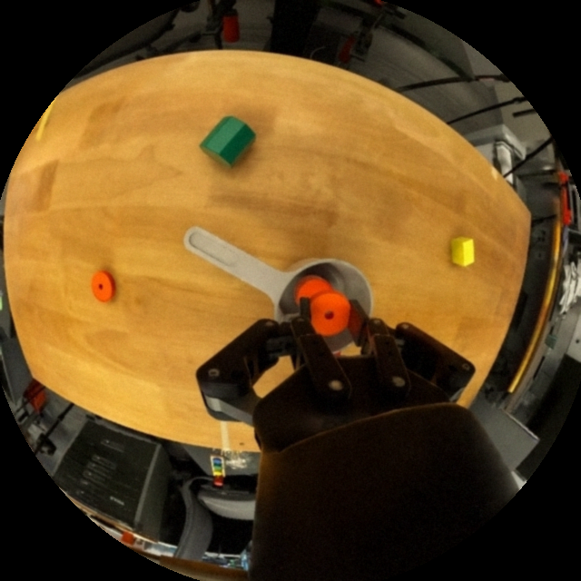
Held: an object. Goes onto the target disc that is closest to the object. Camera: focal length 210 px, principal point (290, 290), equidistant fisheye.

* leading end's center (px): (327, 310)
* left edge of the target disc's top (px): (296, 298)
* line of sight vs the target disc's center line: 23°
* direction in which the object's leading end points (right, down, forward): [0.02, -0.36, 0.93]
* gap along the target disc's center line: 34 mm
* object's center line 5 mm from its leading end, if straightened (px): (329, 312)
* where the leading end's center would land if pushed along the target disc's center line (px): (316, 297)

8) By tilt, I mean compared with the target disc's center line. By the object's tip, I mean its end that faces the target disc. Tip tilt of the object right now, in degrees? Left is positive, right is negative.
-10°

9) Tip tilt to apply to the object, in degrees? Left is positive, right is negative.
+10°

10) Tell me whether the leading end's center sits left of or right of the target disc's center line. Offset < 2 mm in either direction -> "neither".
neither

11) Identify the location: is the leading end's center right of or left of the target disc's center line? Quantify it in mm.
0 mm

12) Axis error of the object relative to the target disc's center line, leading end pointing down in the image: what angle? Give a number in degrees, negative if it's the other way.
-5
